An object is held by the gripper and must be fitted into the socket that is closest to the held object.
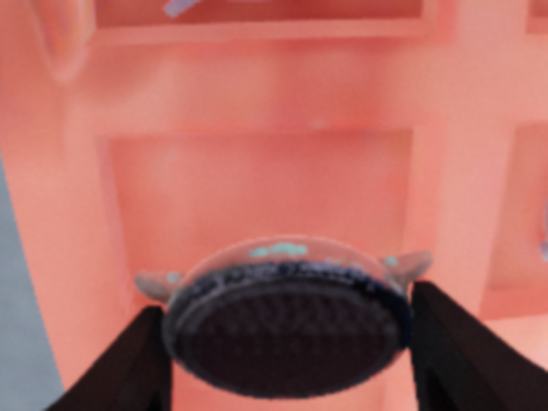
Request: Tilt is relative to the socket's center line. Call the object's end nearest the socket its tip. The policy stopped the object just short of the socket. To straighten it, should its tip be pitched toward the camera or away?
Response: Its tip should be pitched away from the camera.
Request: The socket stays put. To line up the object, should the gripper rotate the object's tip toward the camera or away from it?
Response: Rotate the tip 14° away from the camera.
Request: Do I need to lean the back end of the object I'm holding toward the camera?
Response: Yes.
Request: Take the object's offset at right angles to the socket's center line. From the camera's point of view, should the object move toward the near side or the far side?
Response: Toward the far side.
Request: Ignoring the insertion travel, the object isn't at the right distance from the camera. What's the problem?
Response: It's too close to the camera.
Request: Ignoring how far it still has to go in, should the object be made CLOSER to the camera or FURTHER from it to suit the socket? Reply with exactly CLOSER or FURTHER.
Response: FURTHER
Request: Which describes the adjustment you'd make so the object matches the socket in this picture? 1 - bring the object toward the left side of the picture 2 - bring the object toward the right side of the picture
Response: 1
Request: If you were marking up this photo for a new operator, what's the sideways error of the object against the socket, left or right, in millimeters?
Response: Right, 4.4 mm
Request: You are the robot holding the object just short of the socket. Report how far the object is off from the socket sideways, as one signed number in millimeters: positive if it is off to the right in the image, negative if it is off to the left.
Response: +4.4 mm
